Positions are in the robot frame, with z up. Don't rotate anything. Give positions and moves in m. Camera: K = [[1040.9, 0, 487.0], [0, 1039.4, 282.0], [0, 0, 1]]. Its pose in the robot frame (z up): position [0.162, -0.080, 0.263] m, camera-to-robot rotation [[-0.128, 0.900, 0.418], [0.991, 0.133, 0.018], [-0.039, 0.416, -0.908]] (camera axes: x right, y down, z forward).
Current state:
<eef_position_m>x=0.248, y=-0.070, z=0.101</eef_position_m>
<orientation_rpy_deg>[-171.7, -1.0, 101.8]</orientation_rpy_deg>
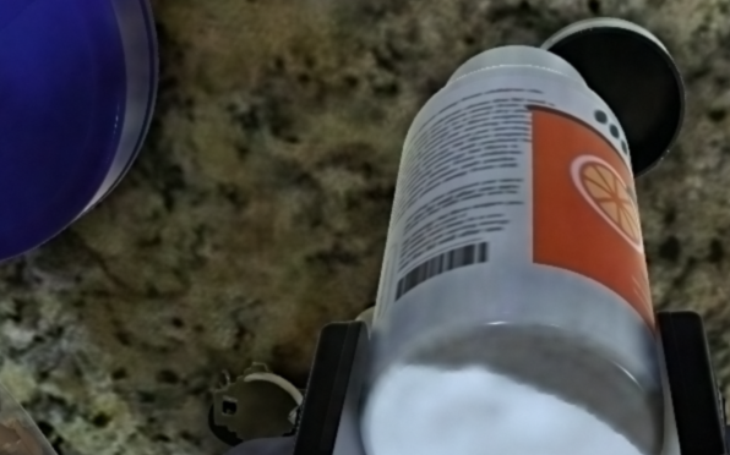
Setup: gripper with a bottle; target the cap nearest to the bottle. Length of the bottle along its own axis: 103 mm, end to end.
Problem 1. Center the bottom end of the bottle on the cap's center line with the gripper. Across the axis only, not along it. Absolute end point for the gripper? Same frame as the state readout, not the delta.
x=0.245, y=-0.049, z=0.101
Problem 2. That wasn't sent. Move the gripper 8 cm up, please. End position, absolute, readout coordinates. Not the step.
x=0.248, y=-0.070, z=0.181
